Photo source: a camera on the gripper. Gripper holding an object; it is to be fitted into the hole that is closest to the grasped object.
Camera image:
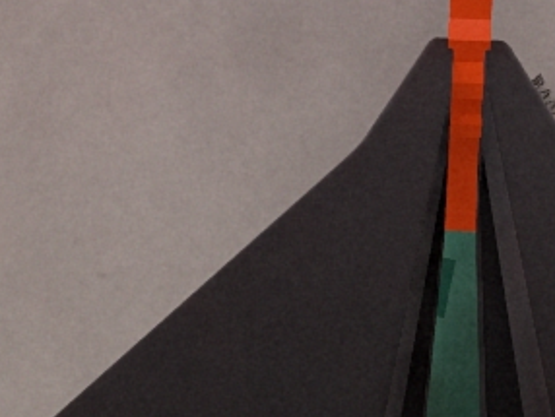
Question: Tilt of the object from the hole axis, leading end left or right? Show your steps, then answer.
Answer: Leading end at (458, 226)
30 mm back along its center line: (468, 52)
If it were straight, that would be at (489, 40)
The difference has a component of 19.0 px left
At about 7.55 px/mm, that's 19.0 / 7.55 = 2.5 mm
Its back end leans asin(2.5 / 30) = 5° that way, so its leading end points right
Final answer: right
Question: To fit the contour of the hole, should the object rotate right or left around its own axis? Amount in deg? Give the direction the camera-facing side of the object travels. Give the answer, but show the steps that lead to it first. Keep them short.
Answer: Across its leading end, its midline runs from (440, 225) to (477, 226)
Matched to the hole, that would run from (440, 223) to (477, 228)
So it's rolled about 8° right
Final answer: left, 8°
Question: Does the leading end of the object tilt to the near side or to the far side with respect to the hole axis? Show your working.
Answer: If it were straight, the object would be seen about 50° from end-on
It's seen about 43° from end-on
Its back end leans 50 - 43 = 7° to the near side, so its leading end points to the far side
Final answer: far side
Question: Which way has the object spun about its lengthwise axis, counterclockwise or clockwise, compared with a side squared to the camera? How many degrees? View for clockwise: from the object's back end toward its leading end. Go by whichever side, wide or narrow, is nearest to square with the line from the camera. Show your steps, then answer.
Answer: Across its leading end, its midline runs from (440, 225) to (477, 226)
Square to the camera, that would run from (440, 224) to (477, 227)
So it's rolled about 2° counterclockwise
Final answer: counterclockwise, 2°
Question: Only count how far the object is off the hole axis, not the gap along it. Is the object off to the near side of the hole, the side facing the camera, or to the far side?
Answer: near
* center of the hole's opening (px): (423, 281)
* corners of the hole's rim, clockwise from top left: (405, 248), (455, 260), (444, 318), (388, 305)
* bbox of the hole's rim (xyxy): [388, 248, 455, 318]
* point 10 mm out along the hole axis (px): (432, 227)
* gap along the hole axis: 14.3 mm
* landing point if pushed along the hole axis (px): (445, 306)
